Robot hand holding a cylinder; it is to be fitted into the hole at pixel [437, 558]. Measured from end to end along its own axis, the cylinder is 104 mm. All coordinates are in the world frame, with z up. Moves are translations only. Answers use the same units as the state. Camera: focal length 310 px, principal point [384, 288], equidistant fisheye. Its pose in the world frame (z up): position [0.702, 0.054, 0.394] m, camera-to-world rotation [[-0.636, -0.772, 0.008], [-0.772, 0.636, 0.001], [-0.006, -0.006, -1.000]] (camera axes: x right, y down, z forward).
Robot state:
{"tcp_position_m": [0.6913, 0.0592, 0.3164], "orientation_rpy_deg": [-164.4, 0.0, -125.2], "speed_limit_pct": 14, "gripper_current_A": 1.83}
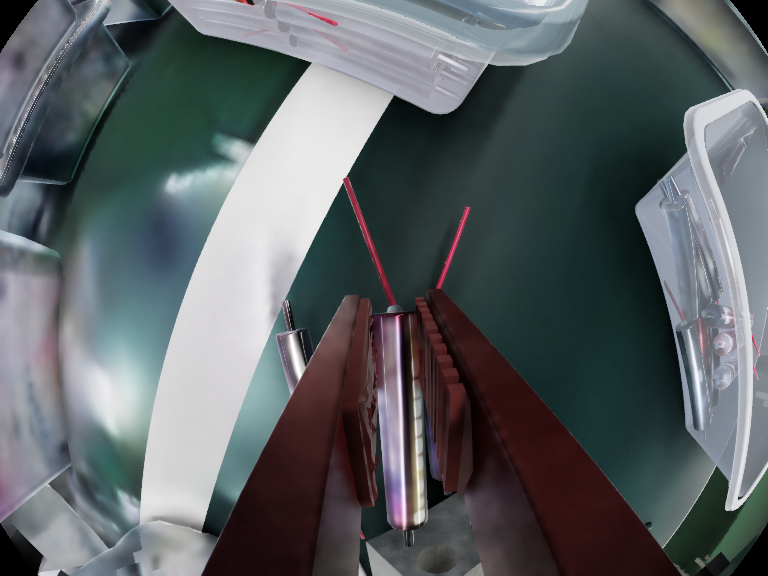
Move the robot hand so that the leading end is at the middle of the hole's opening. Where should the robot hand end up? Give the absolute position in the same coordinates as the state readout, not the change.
[0.6822, 0.0556, 0.3193]

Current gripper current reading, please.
1.83 A
